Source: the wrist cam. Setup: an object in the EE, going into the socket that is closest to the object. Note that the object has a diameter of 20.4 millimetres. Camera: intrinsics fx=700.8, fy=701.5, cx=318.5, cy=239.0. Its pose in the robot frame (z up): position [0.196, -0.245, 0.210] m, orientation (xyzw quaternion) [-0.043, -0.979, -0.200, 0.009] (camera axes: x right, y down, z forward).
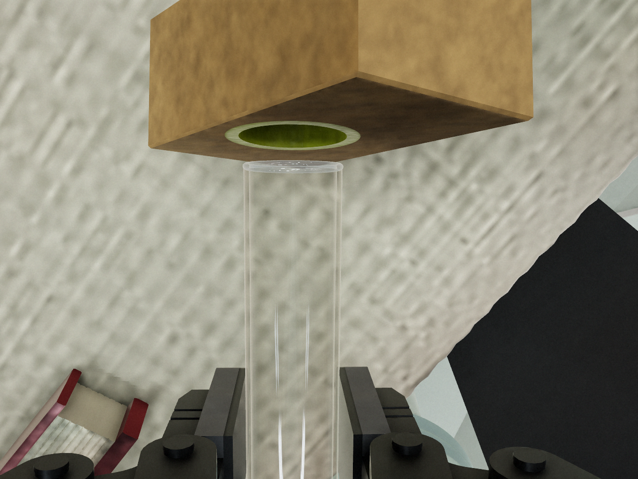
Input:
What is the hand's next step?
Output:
Swing the object's rear end 14° nearer to the camera, pivoting on its leading end. Shift the object 4 mm nearer to the camera. Then push it straight in.

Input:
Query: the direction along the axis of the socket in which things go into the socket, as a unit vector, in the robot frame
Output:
[-0.09, -0.89, -0.45]

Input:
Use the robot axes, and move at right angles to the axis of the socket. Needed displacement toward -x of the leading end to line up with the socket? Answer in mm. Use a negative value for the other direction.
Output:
0

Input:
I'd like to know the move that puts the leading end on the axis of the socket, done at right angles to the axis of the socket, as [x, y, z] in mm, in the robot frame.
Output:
[-0.1, -1.9, 3.8]

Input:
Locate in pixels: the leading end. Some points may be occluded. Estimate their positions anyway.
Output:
(293, 163)

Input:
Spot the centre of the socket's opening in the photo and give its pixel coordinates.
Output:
(292, 136)

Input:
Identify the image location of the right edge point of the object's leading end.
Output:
(343, 163)

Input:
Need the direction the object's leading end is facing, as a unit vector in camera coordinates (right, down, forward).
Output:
[0.01, -0.99, -0.17]

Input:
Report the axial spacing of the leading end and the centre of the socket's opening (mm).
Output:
4 mm

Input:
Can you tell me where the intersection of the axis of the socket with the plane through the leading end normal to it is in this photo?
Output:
(292, 159)

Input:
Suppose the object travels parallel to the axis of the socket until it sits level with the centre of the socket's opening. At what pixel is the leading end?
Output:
(293, 141)
